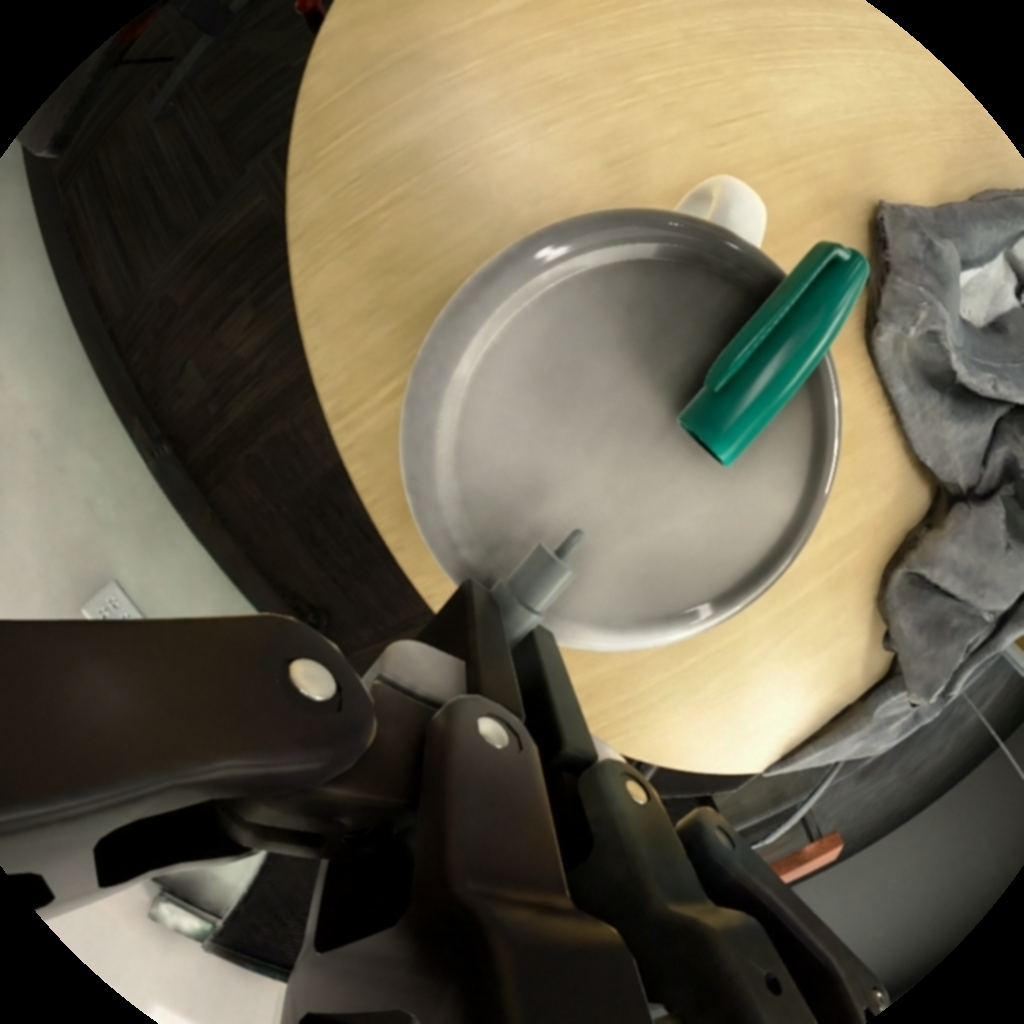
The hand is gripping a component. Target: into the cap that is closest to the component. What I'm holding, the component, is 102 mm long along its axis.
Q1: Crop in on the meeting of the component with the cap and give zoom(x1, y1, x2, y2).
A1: zoom(420, 390, 750, 720)
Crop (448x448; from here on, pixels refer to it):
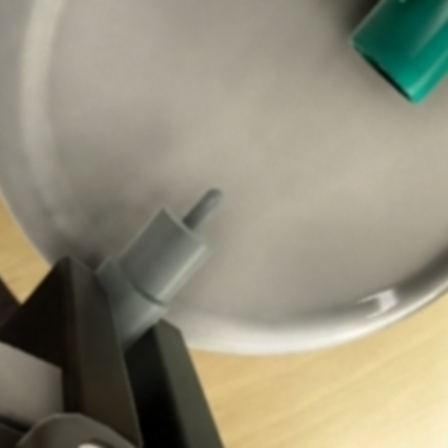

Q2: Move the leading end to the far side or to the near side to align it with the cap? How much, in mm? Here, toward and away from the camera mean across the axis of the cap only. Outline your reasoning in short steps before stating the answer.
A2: Leading end at (220, 190), cap at (382, 72)
Gap along the axis ≈ 26.4 mm
Pushed straight in, it lands at (355, 46)
Its miss has a component of 0.2 px to the near side
Scale that way ≈ 0.6 px/mm
Offset = 0.2 / 0.6 = 0.3 mm
Answer: 0.3 mm to the far side

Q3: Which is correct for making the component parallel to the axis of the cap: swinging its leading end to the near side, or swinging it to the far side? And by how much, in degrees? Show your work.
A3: If it were straight, the component would be seen about 105° from end-on
It's seen about 94° from end-on
Its tail end leans 105 - 94 = 11° to the near side, so its leading end points to the far side
Answer: 11° to the near side

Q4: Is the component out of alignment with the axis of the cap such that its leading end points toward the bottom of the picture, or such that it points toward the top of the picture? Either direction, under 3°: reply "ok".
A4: up

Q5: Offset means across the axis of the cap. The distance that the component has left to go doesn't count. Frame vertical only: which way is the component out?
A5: Toward the top

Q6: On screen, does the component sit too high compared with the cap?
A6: Yes
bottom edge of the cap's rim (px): (412, 102)
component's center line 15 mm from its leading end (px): (150, 271)
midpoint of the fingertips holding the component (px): (78, 339)
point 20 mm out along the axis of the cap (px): (278, 182)
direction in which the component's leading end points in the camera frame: [0.63, -0.76, -0.15]
